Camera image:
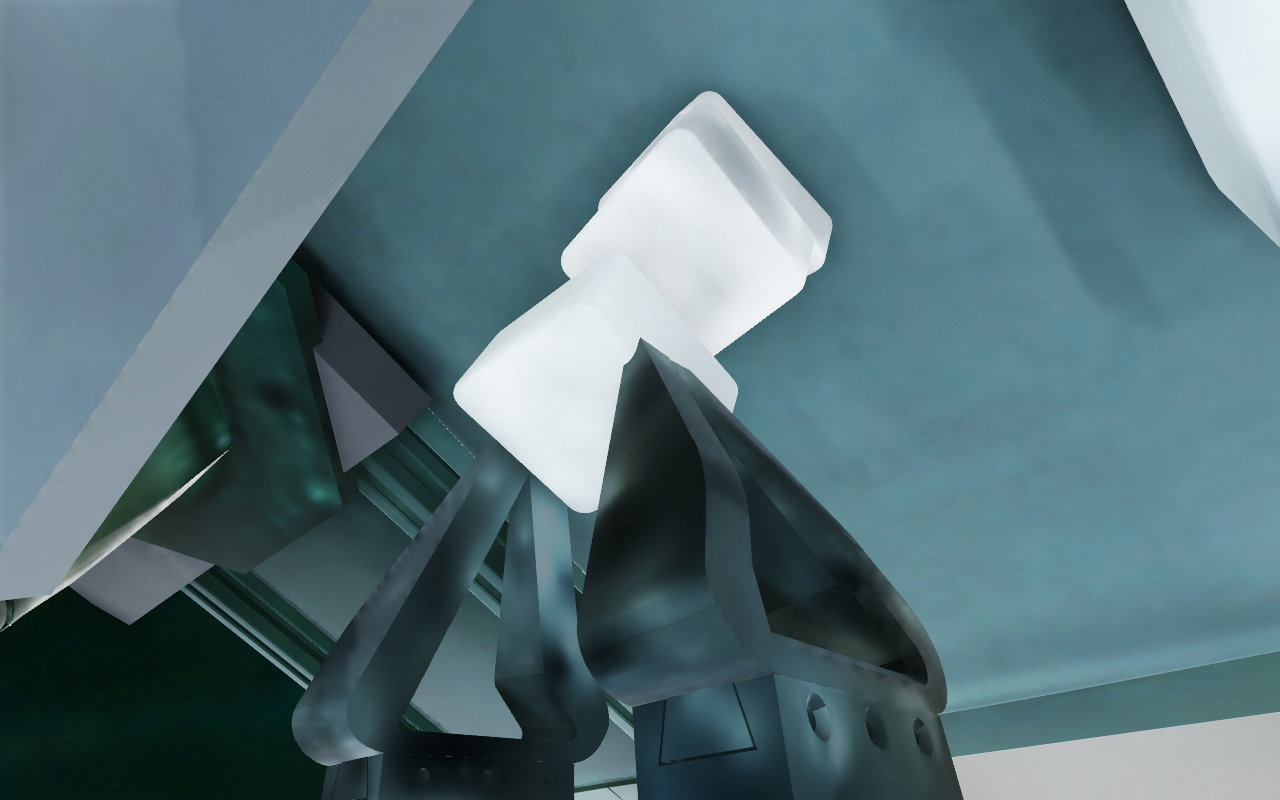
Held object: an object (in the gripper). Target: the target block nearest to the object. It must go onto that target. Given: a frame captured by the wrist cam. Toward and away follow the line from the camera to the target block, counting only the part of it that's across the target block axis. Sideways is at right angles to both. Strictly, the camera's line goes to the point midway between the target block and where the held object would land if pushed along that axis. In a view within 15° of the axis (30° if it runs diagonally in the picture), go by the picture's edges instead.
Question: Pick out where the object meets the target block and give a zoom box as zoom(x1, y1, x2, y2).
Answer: zoom(370, 0, 910, 540)
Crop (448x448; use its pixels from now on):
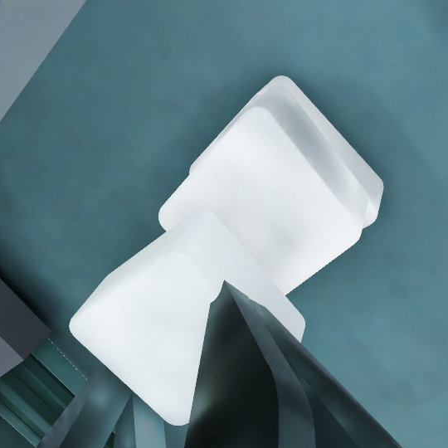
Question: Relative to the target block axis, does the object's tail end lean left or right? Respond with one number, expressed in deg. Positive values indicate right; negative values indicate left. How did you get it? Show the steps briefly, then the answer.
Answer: Leading end at [202, 301]
20 mm back along its center line: [177, 349]
If it were straight, that would be at [174, 346]
The difference has a component of 3.7 px right
At about 4.32 px/mm, that's 3.7 / 4.32 = 0.9 mm
Its tail end leans asin(0.9 / 20) = 3° that way, so its leading end points left
Final answer: 3
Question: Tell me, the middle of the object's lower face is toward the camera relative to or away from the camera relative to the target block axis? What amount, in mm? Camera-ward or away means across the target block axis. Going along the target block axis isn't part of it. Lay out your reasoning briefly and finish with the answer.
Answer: Leading end at [202, 301], target block at [253, 224]
Gap along the axis ≈ 7.0 mm
Pushed straight on, it lands at [211, 288]
Its miss has a component of 76.8 px away from the camera
Scale that way ≈ 3.34 px/mm
Offset = 76.8 / 3.34 = 23.0 mm
Final answer: away, 23.0 mm
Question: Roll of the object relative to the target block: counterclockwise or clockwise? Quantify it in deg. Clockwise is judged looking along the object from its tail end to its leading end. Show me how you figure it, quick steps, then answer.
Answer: Across its leading end, its midline runs from [148, 243] to [252, 355]
Matched to the target block, that would run from [142, 248] to [258, 352]
So it's rolled about 6° clockwise
Final answer: clockwise, 6°
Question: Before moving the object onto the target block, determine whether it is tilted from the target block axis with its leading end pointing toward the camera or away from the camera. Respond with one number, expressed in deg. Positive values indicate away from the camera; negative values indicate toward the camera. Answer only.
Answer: -1
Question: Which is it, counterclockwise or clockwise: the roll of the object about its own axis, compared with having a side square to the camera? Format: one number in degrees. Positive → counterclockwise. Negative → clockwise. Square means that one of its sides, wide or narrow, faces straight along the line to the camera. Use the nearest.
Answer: -24
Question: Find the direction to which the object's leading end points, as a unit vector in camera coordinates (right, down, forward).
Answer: [0.27, -0.59, 0.76]
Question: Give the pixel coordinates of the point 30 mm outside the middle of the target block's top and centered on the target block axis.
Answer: [216, 285]
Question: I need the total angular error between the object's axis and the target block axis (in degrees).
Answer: 3°
